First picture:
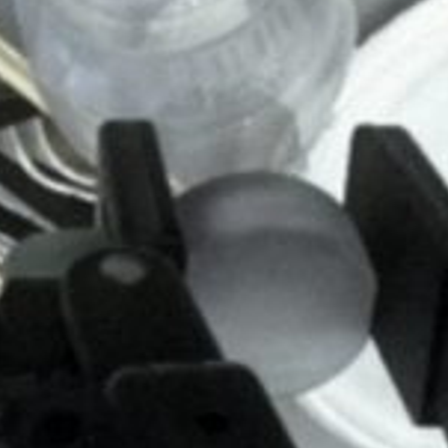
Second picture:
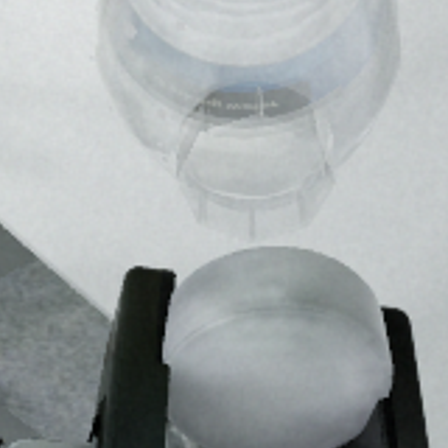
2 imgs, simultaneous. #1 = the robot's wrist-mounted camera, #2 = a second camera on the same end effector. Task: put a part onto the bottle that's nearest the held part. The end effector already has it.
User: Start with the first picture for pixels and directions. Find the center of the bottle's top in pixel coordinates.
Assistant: [228, 182]
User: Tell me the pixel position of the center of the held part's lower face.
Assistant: [245, 259]
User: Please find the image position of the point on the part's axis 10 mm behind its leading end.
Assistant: [259, 310]
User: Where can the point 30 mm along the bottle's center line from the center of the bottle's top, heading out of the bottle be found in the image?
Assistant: [265, 314]
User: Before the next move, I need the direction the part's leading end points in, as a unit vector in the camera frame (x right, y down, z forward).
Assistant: [0.00, -0.51, 0.86]
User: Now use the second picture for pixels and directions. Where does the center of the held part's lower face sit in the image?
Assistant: [271, 328]
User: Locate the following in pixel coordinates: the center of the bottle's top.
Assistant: [257, 181]
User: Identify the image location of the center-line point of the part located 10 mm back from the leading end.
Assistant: [274, 381]
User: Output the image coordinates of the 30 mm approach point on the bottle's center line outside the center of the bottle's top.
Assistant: [264, 317]
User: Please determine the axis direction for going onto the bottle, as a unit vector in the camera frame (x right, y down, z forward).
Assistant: [-0.01, -0.42, 0.91]
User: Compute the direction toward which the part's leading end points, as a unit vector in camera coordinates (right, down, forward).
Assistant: [-0.01, -0.40, 0.91]
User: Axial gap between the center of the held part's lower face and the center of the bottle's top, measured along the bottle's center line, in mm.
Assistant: 25.7 mm
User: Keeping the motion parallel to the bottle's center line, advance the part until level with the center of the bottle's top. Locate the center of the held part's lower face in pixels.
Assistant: [264, 213]
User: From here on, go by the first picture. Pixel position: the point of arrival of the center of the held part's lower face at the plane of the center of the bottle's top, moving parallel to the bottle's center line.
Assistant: [215, 151]
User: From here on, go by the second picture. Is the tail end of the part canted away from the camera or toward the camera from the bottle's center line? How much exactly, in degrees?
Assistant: toward, 1 degree
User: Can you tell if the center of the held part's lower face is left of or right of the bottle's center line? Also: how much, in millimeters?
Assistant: right, 0.7 mm
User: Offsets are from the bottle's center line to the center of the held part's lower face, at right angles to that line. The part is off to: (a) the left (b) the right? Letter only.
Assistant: b
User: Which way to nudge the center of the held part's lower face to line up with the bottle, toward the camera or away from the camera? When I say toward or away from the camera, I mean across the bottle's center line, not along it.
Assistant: toward
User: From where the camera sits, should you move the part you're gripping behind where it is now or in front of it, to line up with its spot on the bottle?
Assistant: In front
